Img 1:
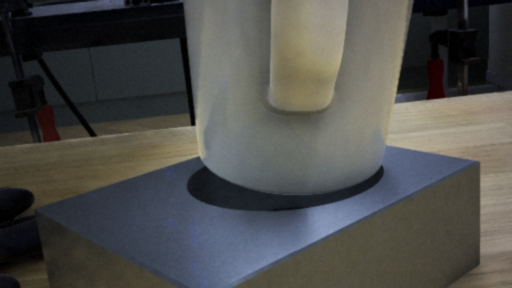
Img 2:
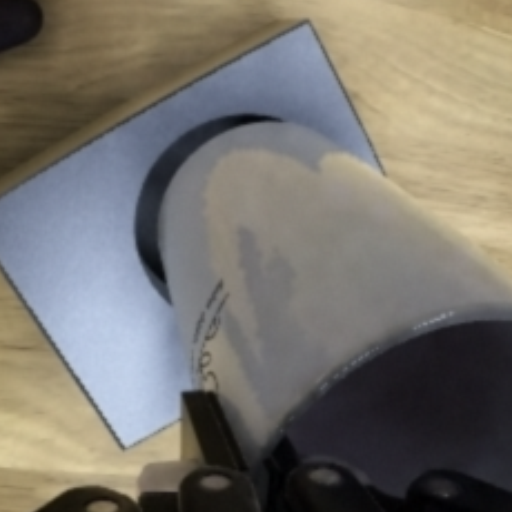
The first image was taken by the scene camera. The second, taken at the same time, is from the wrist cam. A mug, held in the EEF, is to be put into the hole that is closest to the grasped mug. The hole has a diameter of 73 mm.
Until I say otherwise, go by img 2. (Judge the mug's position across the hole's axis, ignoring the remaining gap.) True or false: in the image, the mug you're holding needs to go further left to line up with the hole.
True

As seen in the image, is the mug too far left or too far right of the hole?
Too far right

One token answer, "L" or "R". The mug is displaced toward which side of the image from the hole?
R

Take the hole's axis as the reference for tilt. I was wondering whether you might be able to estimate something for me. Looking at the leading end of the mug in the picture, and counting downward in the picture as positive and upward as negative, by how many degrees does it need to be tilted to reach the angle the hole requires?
+11°

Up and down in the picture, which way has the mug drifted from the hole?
Up

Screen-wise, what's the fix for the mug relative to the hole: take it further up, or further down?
Take it further down on the screen.

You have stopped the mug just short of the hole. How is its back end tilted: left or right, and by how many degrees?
Right, 4°
